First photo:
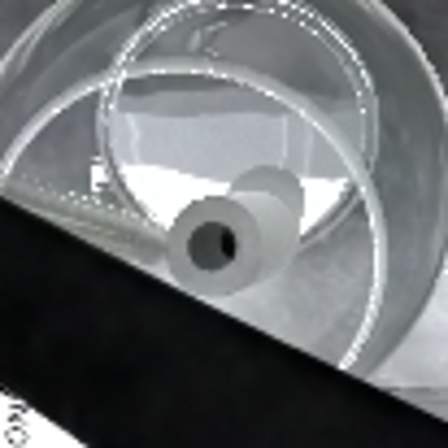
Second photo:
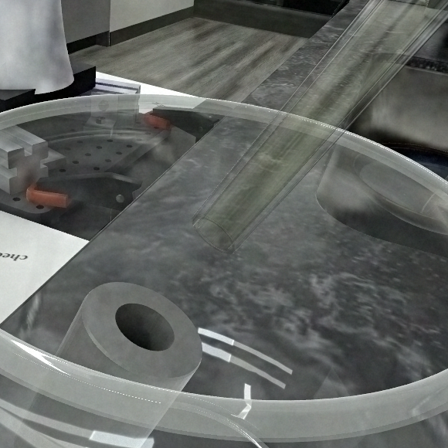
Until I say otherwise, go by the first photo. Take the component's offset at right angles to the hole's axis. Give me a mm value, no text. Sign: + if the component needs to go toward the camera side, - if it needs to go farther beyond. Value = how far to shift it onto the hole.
9
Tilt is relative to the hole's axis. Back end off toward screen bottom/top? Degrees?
Toward screen top, 7.6°
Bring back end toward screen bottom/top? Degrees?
Toward screen bottom, 7.6°
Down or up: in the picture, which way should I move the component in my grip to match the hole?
down
